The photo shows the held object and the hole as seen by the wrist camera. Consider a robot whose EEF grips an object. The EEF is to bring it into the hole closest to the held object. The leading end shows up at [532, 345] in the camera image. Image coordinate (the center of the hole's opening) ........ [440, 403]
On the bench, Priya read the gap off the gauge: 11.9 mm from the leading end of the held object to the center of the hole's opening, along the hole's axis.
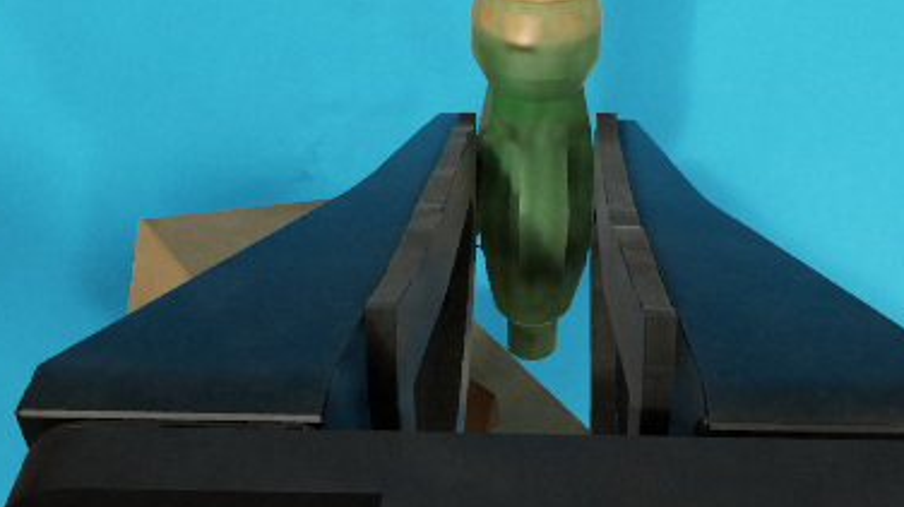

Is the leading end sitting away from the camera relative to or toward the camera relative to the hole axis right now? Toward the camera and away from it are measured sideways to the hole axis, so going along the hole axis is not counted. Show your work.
Leading end at [532, 345], hole at [440, 403]
Gap along the axis ≈ 11.9 mm
Pushed straight in, it lands at [512, 416]
Its miss has a component of 5.9 px away from the camera
Scale that way ≈ 4.17 px/mm
Offset = 5.9 / 4.17 = 1.4 mm
Final answer: away

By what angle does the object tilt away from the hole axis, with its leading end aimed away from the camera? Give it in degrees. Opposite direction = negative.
9

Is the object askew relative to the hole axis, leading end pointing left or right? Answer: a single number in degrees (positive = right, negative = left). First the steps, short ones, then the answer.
Leading end at [532, 345]
30 mm back along its center line: [534, 158]
If it were straight, that would be at [587, 150]
The difference has a component of 49.1 px left
At about 7.98 px/mm, that's 49.1 / 7.98 = 6.2 mm
Its rear end leans asin(6.2 / 30) = 12° that way, so its leading end points right
Final answer: 12

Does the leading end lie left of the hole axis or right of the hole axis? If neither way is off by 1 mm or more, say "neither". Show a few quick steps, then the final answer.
Leading end at [532, 345], hole at [440, 403]
Gap along the axis ≈ 11.9 mm
Pushed straight in, it lands at [512, 416]
Its miss has a component of 72.3 px right
Scale that way ≈ 7.16 px/mm
Offset = 72.3 / 7.16 = 10.1 mm
Final answer: right
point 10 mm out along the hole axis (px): [455, 343]
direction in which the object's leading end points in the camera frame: [-0.03, 0.84, 0.54]
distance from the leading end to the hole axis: 10.2 mm
